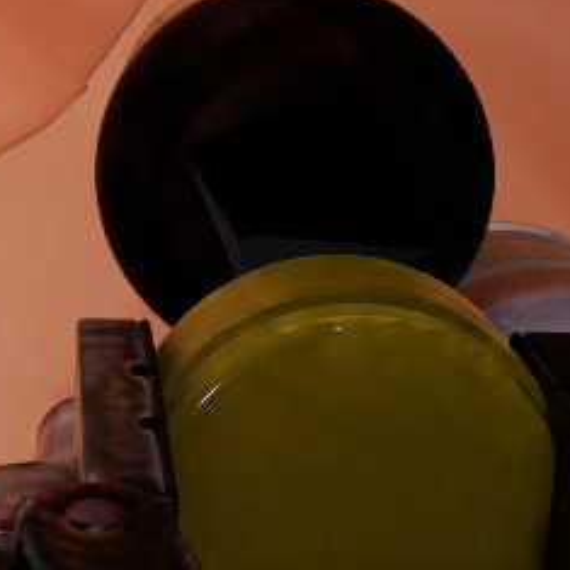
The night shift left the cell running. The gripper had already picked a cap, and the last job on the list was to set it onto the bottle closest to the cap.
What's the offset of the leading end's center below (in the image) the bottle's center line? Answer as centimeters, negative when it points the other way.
2.1
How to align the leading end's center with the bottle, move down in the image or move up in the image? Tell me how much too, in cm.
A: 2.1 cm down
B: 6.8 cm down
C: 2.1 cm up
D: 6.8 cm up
C
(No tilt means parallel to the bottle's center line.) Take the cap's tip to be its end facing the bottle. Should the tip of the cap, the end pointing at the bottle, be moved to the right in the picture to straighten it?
Yes
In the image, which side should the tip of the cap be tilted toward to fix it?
Right
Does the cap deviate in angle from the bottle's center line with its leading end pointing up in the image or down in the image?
Up
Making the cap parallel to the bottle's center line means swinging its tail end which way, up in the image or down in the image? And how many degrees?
Up, 12°
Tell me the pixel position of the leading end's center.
(328, 441)
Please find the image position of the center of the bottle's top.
(309, 204)
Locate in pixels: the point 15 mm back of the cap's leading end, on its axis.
(356, 520)
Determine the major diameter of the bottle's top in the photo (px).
293 px
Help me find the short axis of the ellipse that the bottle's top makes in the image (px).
284 px
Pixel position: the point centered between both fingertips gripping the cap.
(320, 415)
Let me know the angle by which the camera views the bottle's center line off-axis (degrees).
9°
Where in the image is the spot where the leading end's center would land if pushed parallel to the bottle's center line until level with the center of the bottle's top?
(313, 396)
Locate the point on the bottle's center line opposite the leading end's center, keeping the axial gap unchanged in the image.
(324, 229)
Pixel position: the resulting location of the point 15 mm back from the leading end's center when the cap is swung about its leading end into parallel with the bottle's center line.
(343, 488)
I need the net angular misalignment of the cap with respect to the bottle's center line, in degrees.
13°
